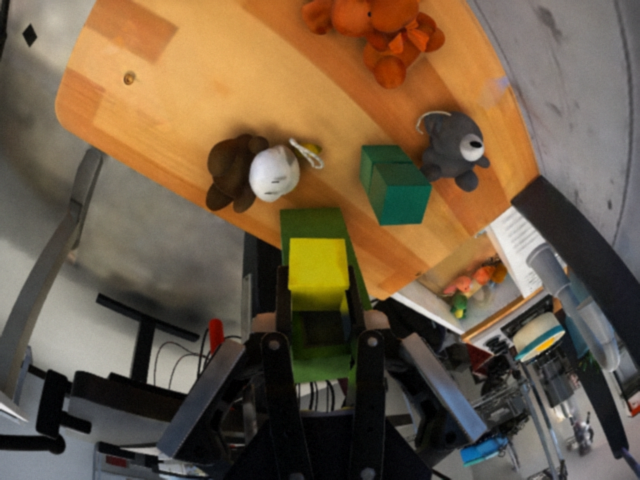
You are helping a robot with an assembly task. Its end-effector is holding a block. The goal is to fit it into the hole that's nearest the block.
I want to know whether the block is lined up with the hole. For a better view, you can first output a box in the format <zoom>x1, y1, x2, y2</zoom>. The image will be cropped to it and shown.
<zoom>240, 210, 400, 370</zoom>
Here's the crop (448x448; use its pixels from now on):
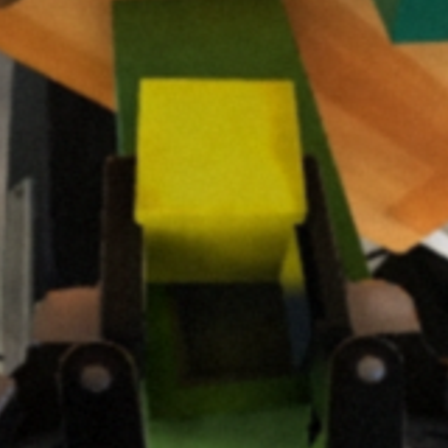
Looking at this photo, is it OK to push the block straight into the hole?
No. Tilt the block's rear end 9 deg further from the camera, pivoting on its leading end. Roll it 6 deg anticlockwise, as seen from its rear end. Move the block 12.0 mm to the right and 14.2 mm nearer to the camera. Then slide it straight in.
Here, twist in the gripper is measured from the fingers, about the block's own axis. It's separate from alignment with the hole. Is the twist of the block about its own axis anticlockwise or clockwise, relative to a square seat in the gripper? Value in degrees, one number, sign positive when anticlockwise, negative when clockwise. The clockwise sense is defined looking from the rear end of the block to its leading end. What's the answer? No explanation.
0
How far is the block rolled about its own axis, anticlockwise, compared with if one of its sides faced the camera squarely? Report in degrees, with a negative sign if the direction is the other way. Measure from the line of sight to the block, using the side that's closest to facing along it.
6
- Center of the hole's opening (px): (260, 296)
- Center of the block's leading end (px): (211, 220)
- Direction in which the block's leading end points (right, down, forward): [-0.06, 0.62, 0.78]
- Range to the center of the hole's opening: 16.0 cm
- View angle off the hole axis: 32 deg
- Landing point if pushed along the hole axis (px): (210, 232)
